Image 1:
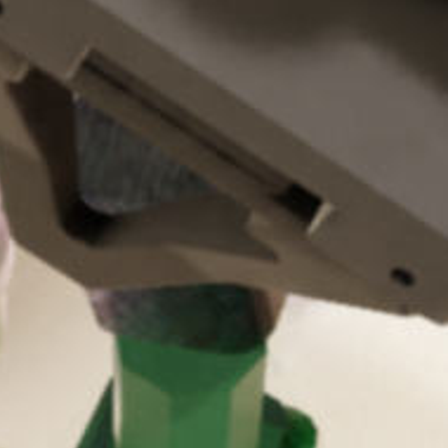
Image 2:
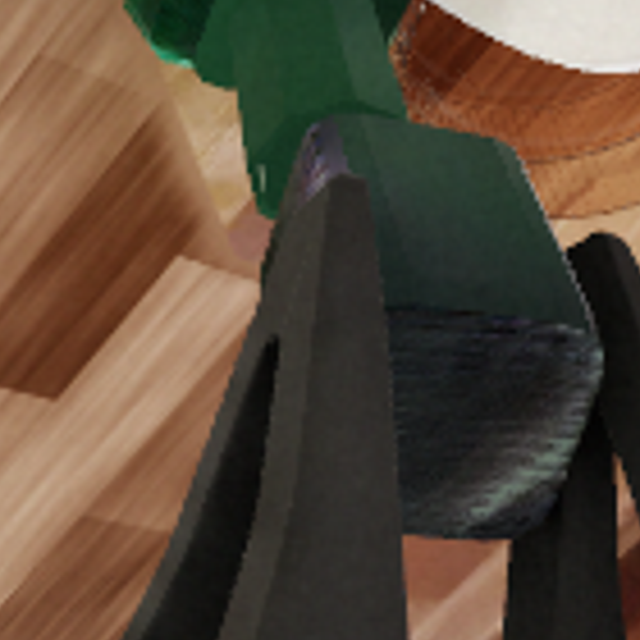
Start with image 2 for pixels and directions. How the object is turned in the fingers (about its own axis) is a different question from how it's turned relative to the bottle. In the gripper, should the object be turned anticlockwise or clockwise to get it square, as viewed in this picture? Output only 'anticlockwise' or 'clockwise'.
clockwise
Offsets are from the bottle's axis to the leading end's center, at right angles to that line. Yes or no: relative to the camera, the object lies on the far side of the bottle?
Yes
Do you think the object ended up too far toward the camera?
No
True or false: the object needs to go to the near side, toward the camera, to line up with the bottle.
True
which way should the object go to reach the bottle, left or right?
left
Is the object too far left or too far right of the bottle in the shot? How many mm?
Right, 6 mm
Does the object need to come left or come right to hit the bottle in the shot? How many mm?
Left, 6 mm
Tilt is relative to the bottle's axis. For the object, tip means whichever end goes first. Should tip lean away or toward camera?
toward
